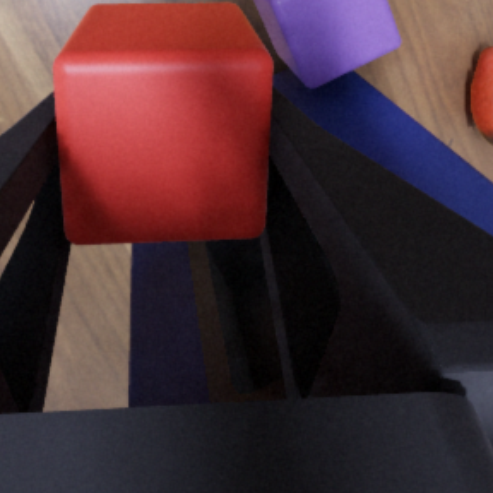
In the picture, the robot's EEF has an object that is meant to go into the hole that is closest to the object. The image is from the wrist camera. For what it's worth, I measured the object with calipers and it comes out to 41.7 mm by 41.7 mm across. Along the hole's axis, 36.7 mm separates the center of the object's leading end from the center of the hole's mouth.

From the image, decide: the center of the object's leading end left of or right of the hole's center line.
Left
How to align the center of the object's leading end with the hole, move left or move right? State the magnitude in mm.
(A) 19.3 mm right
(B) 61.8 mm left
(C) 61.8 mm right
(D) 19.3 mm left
A
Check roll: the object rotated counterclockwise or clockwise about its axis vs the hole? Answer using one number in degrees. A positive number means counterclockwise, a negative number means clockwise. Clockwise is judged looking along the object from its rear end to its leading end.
-4
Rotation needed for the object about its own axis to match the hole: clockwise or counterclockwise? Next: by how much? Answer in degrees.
Counterclockwise, 4°
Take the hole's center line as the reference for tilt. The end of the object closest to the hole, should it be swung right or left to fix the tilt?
It should be swung right.
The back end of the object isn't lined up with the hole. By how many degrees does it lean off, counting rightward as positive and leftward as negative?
+24°
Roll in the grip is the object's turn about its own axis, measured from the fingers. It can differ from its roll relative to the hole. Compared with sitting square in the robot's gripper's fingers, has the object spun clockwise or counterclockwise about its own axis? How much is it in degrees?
0°
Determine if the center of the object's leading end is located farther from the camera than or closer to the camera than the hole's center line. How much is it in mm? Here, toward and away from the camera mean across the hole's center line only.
Farther, 6.1 mm
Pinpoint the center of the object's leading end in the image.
(166, 183)
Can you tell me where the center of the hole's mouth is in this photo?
(294, 265)
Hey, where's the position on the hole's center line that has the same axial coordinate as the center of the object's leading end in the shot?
(241, 155)
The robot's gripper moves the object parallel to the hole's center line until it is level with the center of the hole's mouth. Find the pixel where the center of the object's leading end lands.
(224, 287)
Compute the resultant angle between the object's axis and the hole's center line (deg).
25°
